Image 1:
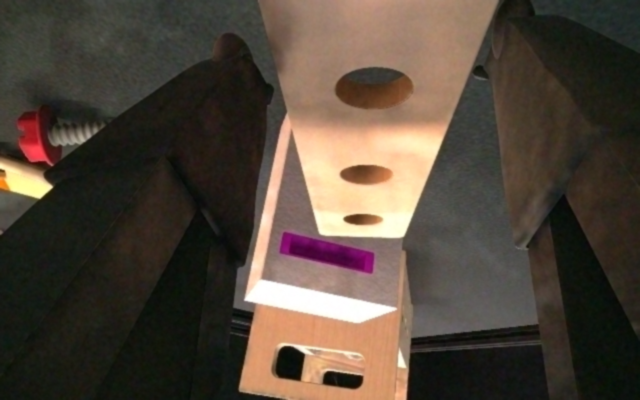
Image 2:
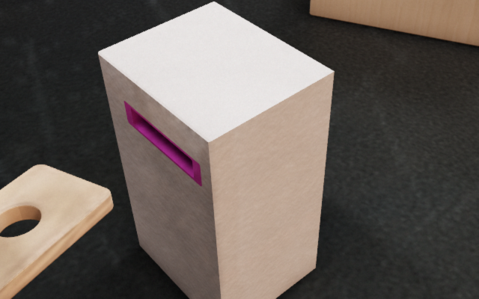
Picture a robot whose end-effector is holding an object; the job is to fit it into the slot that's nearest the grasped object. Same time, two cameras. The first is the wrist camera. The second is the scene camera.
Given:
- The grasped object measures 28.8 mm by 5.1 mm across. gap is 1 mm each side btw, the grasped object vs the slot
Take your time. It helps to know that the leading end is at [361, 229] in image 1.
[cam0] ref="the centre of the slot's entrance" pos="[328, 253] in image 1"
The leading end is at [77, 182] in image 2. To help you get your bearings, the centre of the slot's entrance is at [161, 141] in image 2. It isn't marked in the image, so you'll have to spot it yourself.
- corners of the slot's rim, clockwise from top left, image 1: [291, 235], [366, 252], [364, 270], [288, 253]
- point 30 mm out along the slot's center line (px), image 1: [353, 230]
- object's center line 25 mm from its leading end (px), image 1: [363, 207]
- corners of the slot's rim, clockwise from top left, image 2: [130, 107], [192, 160], [194, 178], [133, 125]
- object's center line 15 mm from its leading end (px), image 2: [37, 214]
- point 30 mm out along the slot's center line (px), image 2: [69, 191]
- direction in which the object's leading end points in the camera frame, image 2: [0.51, -0.51, 0.69]
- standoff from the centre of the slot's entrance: 25.8 mm
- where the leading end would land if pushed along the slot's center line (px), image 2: [154, 141]
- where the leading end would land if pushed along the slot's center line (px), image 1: [338, 249]
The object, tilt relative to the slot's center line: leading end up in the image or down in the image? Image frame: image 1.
up
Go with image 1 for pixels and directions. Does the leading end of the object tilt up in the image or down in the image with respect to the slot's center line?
up
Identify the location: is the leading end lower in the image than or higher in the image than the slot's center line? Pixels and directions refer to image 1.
higher
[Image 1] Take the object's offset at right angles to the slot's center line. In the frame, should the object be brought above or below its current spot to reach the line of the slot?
Below
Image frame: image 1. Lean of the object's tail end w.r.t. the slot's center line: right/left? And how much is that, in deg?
19 degrees left
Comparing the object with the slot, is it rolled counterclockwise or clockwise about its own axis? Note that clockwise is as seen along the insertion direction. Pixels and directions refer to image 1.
counterclockwise
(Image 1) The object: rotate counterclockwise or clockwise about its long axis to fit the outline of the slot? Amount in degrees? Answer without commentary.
6 degrees clockwise
